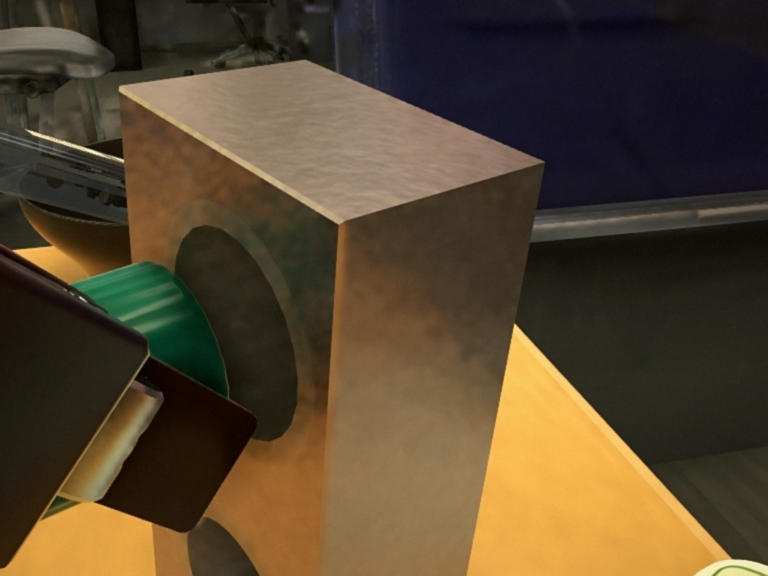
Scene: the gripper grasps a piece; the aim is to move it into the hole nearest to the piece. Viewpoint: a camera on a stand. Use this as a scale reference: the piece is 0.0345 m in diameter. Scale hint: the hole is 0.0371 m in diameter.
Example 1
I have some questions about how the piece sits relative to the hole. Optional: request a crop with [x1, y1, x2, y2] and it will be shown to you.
[30, 180, 400, 550]
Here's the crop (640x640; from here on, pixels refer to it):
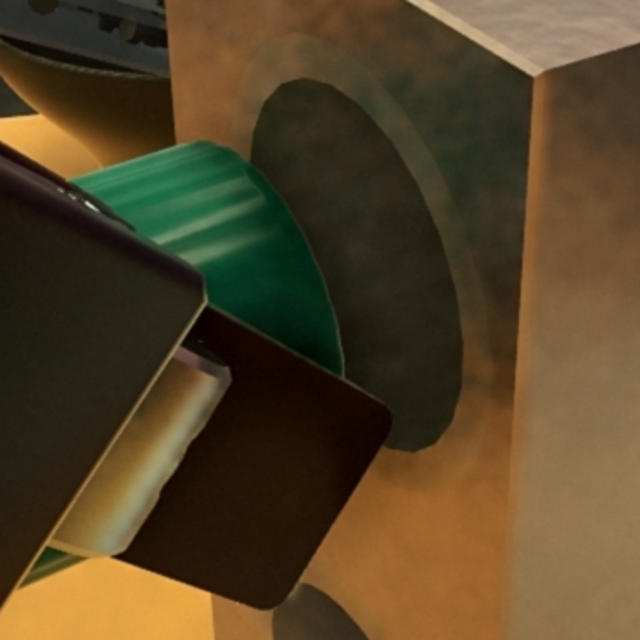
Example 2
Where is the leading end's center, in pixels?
(259, 299)
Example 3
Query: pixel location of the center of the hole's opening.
(347, 268)
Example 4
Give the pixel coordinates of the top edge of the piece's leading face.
(199, 140)
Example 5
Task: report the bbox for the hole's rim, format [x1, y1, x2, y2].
[249, 77, 463, 452]
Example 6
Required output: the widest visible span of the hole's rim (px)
392 px
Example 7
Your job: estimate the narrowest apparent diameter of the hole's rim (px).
177 px
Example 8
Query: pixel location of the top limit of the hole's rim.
(280, 84)
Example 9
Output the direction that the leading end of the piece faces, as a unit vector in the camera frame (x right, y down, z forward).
[0.74, -0.29, 0.61]
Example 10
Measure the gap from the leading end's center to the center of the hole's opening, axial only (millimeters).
3.3 mm
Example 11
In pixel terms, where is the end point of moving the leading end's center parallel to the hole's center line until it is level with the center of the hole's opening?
(287, 288)
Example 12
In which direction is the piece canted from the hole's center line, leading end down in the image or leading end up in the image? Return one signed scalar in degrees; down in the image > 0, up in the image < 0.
-1
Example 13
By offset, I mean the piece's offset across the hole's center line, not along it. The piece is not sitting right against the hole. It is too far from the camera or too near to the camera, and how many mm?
Too far from the camera, by 14.5 mm.
